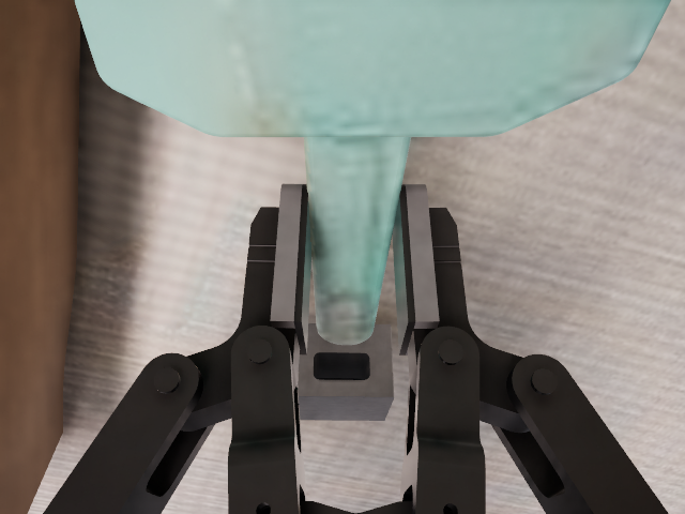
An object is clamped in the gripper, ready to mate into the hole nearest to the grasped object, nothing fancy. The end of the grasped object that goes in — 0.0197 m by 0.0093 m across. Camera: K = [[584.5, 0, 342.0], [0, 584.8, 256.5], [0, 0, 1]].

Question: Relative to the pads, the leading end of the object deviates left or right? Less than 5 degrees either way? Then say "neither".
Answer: neither
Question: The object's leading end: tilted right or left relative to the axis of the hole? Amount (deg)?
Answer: right, 2 degrees
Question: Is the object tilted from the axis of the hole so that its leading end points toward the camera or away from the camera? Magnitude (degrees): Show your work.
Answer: If it were straight, the object would be seen about 21° from end-on
It's seen about 35° from end-on
Its tail end leans 35 - 21 = 14° away from the camera, so its leading end points toward the camera
So: toward, 14 degrees
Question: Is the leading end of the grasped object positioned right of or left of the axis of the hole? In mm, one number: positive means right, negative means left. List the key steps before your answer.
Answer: Leading end at (345, 335), hole at (341, 366)
Gap along the axis ≈ 30.7 mm
Pushed straight in, it lands at (341, 365)
Its miss has a component of 0.0 px right
Scale that way ≈ 2.73 px/mm
Offset = 0.0 / 2.73 = 0.0 mm
So: 0.0
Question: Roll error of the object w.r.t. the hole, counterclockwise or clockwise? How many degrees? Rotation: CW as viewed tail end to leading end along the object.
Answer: clockwise, 1 degree
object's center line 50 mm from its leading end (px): (351, 222)
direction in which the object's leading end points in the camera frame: [-0.03, 0.68, 0.73]
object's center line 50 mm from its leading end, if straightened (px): (353, 261)
